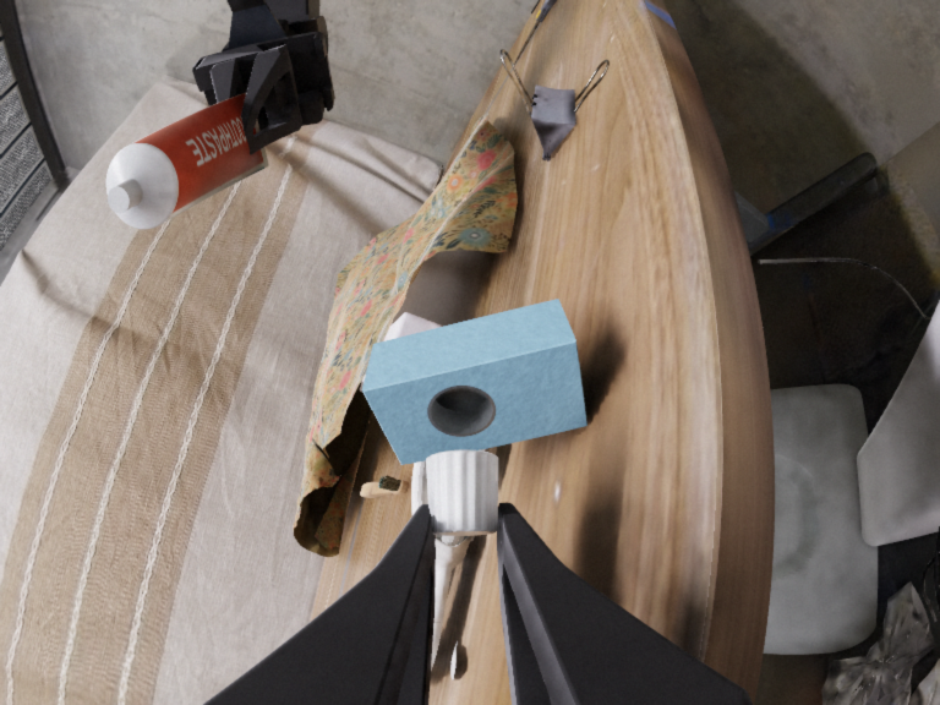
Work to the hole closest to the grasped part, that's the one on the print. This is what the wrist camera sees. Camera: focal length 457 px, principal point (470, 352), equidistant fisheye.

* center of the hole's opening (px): (461, 412)
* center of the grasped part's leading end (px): (462, 458)
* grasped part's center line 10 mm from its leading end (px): (463, 500)
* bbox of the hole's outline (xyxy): [430, 388, 492, 434]
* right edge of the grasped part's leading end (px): (498, 457)
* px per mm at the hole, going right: 3.4
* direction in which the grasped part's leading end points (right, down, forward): [-0.03, -0.89, 0.45]
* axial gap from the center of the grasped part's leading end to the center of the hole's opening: 27.4 mm
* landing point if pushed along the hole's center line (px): (460, 386)
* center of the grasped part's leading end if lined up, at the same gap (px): (464, 484)
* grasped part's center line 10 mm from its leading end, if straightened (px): (463, 491)
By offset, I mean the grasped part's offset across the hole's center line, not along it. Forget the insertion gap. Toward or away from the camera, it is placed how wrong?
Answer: Too much toward the camera
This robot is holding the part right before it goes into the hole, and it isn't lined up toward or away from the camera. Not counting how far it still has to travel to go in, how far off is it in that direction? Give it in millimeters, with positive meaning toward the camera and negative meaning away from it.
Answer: +9.7 mm
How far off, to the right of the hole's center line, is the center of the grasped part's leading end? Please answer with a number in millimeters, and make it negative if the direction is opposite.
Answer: -0.3
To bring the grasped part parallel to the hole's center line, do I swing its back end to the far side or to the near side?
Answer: near side
